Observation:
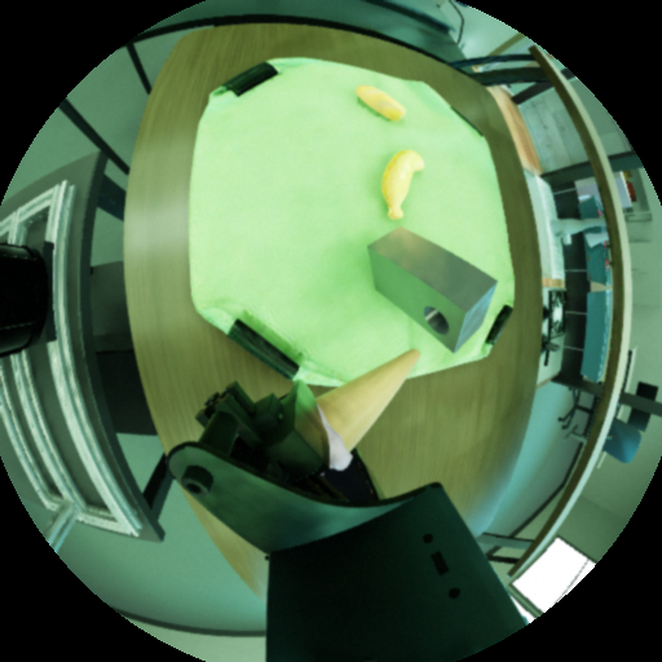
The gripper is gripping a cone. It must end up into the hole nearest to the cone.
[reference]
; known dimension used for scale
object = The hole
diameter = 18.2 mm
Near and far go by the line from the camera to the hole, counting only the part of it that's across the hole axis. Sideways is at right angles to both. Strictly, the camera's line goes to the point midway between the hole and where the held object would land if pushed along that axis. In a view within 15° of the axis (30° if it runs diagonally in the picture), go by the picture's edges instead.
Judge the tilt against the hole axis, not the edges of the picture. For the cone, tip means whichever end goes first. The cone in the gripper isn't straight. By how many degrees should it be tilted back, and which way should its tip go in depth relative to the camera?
3°, tip toward the camera

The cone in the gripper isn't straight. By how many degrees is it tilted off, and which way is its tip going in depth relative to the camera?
3°, tip away from the camera

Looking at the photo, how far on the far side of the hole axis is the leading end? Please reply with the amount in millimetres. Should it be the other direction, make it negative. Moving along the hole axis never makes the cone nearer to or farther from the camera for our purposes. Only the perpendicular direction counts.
-0.1

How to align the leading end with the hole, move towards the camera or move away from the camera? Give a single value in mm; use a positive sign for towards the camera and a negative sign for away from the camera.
-0.1
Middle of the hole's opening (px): (436, 321)
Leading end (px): (418, 351)
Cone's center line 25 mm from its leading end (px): (381, 383)
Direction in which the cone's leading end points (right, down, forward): [0.79, -0.58, 0.21]
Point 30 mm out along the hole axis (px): (395, 356)
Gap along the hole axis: 19.0 mm
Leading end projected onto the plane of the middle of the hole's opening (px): (442, 328)
